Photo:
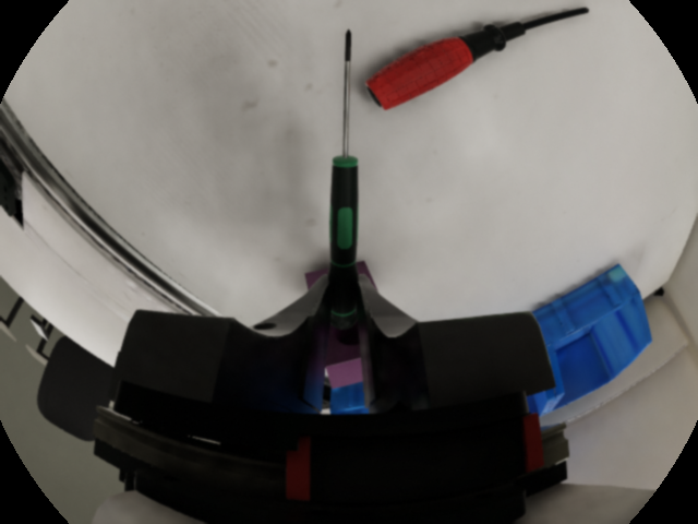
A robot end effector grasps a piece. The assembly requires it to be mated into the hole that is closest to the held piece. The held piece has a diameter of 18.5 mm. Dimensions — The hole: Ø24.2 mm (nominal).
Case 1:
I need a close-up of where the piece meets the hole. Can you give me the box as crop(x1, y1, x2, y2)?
crop(290, 240, 430, 380)
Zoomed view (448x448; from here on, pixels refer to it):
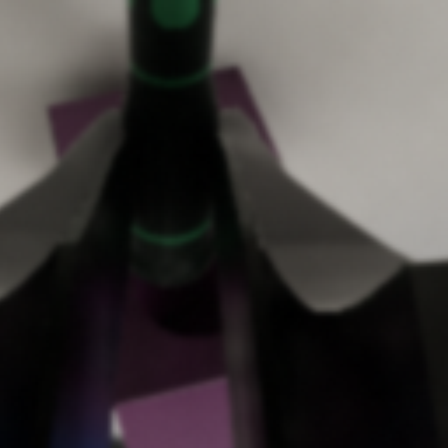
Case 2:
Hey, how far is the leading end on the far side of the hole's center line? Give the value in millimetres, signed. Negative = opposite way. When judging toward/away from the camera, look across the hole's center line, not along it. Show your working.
Leading end at (167, 250), hole at (196, 284)
Gap along the axis ≈ 9.6 mm
Pushed straight in, it lands at (170, 276)
Its miss has a component of 9.2 px to the far side
Scale that way ≈ 4.21 px/mm
Offset = 9.2 / 4.21 = 2.2 mm
Answer: 2.2
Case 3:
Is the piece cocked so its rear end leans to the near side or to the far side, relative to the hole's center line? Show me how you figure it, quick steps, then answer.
If it were straight, the piece would be seen about 34° from end-on
It's seen about 37° from end-on
Its rear end leans 37 - 34 = 3° to the far side, so its leading end points to the near side
Answer: Far side
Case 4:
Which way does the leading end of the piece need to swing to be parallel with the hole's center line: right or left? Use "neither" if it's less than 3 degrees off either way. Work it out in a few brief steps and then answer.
Leading end at (167, 250)
50 mm back along its center line: (171, 47)
If it were straight, that would be at (149, 63)
The difference has a component of 22.2 px right
At about 6.68 px/mm, that's 22.2 / 6.68 = 3.3 mm
Its rear end leans asin(3.3 / 50) = 4° that way, so its leading end points left
Answer: Right
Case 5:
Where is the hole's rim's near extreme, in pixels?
(201, 337)
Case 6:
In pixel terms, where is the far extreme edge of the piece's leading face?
(165, 214)
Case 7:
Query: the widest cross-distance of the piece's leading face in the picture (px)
95 px
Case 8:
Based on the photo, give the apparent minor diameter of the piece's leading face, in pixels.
75 px
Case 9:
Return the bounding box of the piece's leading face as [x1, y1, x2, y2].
[120, 214, 215, 289]
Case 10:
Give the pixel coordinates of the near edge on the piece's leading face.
(170, 289)
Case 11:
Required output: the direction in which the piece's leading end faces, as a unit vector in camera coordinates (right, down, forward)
[-0.03, 0.76, 0.65]
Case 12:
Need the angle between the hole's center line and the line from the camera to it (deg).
31 degrees
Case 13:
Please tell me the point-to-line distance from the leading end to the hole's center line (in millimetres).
5.6 mm
